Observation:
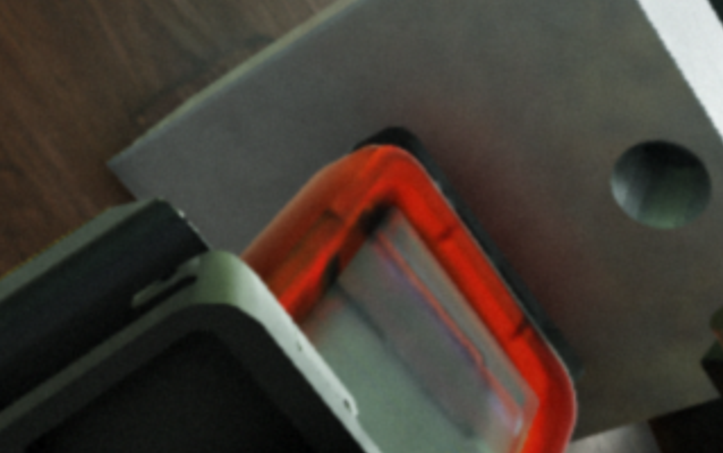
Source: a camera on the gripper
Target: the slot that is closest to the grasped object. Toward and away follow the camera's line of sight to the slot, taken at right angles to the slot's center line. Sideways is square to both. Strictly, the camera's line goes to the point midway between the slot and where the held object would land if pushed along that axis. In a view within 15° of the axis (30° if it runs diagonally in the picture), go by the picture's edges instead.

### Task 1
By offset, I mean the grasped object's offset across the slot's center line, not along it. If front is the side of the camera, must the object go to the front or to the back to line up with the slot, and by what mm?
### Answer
To the back, 9.8 mm.
